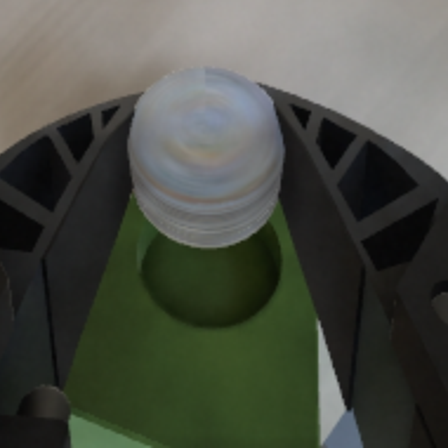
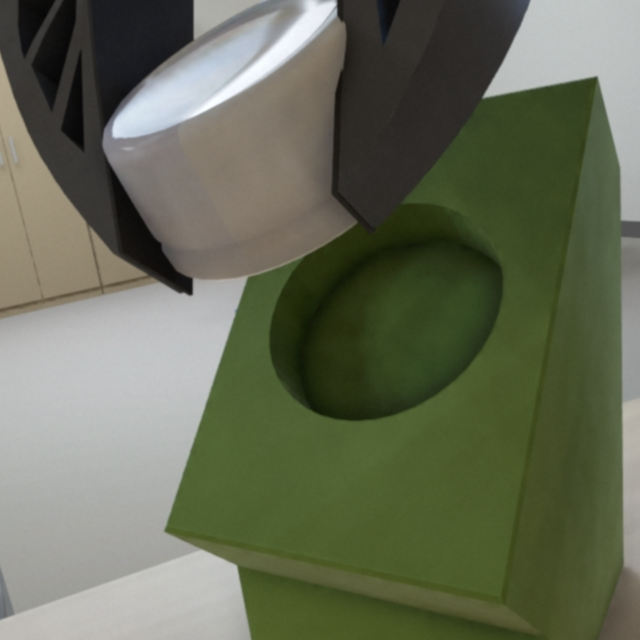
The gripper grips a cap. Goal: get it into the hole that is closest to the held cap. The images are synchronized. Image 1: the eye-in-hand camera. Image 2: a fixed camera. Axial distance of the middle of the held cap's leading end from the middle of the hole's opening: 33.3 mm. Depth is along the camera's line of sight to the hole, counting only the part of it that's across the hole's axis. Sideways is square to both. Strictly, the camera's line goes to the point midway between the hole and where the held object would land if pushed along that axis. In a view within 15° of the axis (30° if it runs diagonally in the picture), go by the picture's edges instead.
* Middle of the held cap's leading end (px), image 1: [205, 166]
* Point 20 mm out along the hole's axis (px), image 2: [326, 243]
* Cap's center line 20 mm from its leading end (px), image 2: [221, 64]
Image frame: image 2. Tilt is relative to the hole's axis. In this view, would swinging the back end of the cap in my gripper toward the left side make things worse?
No
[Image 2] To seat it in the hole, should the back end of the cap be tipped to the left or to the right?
left
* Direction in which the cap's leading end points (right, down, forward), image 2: [0.48, 0.67, 0.57]
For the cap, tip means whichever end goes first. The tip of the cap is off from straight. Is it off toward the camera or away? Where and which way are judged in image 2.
toward
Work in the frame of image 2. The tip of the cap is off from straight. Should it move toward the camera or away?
away
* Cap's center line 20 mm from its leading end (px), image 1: [205, 125]
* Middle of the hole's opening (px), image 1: [208, 246]
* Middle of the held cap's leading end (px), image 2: [289, 189]
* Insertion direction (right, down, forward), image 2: [0.53, 0.42, 0.74]
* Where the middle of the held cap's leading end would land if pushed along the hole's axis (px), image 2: [378, 303]
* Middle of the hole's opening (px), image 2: [376, 306]
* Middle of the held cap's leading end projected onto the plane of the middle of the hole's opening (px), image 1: [206, 248]
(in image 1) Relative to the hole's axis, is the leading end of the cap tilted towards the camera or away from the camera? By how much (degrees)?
Away, 17.4°
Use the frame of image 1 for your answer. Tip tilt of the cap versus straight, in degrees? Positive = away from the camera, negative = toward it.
+17.4°
